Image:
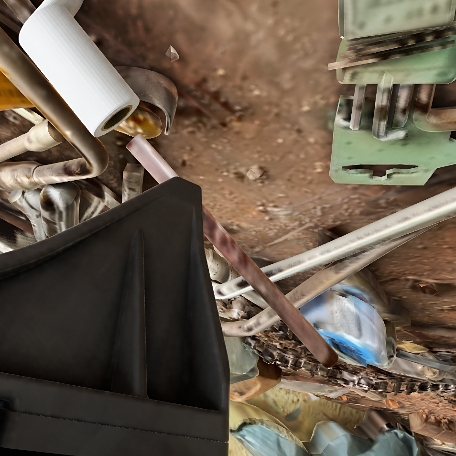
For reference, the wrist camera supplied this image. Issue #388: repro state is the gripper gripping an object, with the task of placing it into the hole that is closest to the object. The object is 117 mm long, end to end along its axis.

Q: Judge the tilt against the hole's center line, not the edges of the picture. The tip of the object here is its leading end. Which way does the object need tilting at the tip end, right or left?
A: Right
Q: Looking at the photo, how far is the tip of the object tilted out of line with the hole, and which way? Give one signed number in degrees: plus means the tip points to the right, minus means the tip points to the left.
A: -3°
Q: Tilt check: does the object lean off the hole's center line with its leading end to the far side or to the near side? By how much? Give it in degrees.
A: Near side, 2 degrees
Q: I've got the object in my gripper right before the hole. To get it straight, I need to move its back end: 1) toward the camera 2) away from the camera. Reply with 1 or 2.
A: 1
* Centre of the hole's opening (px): (116, 118)
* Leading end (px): (133, 140)
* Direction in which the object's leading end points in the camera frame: [-0.67, -0.74, 0.00]
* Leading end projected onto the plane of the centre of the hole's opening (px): (117, 120)
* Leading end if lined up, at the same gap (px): (133, 138)
